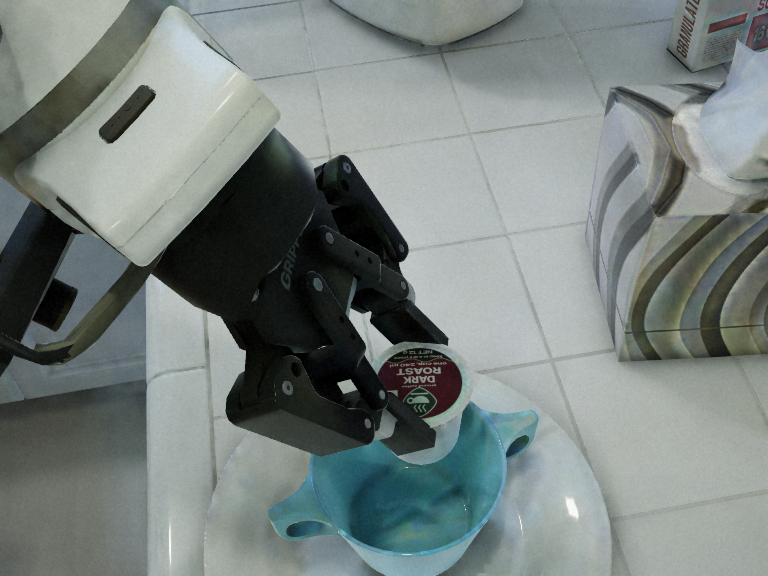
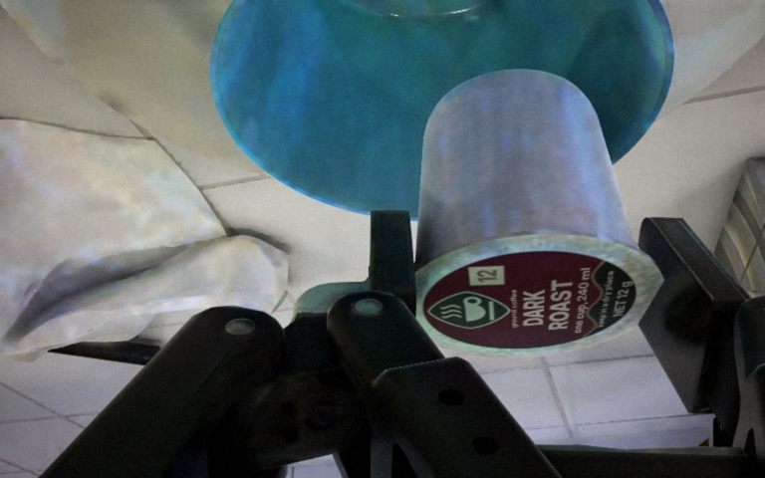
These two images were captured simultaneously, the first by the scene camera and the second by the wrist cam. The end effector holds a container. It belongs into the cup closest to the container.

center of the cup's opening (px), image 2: x=438, y=101
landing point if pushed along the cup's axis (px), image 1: x=421, y=436
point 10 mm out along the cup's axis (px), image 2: x=439, y=137
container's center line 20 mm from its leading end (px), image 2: x=516, y=194
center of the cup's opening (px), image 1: x=407, y=462
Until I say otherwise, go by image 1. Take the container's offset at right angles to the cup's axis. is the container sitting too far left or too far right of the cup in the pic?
too far right
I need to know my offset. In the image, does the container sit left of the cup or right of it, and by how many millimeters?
Right of it, 7.6 mm
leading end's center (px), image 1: x=421, y=435
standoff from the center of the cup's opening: 0.08 cm
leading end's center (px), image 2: x=508, y=120
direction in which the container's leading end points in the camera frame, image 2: [0.00, -0.85, 0.53]
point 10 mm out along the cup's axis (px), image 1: x=406, y=452
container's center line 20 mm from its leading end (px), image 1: x=420, y=413
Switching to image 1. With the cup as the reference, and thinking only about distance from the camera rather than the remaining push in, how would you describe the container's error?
Further from the camera than the target
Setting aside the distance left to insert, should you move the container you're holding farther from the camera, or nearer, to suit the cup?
Nearer
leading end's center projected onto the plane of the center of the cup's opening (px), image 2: x=508, y=117
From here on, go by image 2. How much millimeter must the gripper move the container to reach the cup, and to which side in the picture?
14.9 mm to the left
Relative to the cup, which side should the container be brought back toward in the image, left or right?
Left
